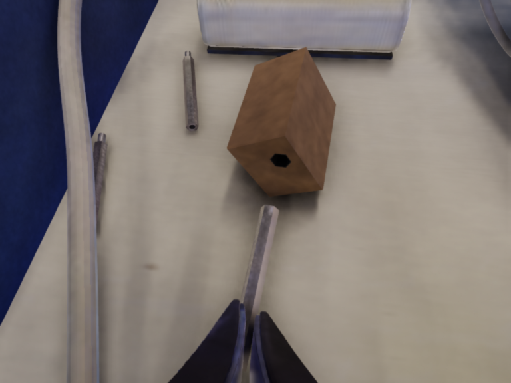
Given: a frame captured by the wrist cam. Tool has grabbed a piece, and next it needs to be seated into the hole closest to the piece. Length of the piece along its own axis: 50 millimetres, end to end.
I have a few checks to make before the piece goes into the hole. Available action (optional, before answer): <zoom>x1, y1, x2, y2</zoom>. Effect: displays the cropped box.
<zoom>200, 140, 390, 330</zoom>
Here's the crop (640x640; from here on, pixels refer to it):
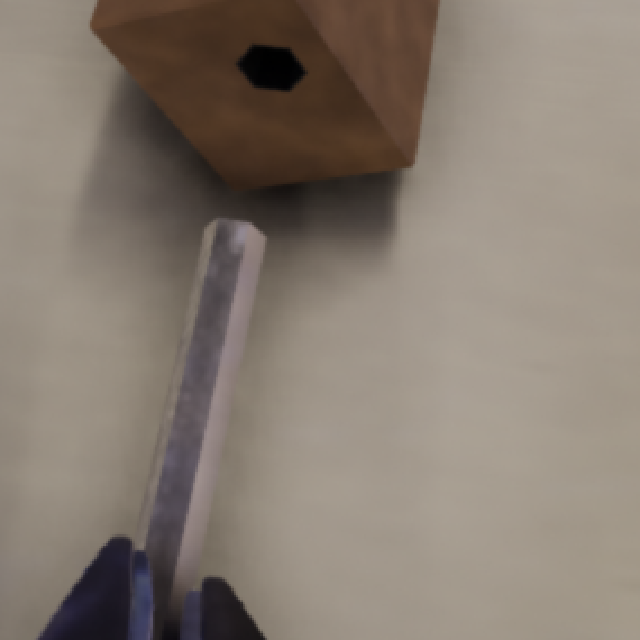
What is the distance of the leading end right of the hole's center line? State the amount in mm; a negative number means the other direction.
0.3
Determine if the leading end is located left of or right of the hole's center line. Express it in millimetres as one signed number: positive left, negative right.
-0.3
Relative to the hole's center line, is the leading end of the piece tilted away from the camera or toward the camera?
Toward
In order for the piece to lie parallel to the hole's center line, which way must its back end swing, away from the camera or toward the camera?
Toward
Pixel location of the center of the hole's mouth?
(271, 68)
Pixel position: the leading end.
(236, 232)
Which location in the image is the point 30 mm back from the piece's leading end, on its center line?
(160, 578)
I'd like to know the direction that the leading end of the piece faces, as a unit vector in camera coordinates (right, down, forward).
[0.21, -0.89, 0.40]
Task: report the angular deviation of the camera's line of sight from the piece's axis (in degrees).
69°
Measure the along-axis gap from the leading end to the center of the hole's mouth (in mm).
18.1 mm
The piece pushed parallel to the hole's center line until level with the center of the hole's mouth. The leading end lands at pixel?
(273, 72)
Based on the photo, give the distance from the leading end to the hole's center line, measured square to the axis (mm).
0.6 mm
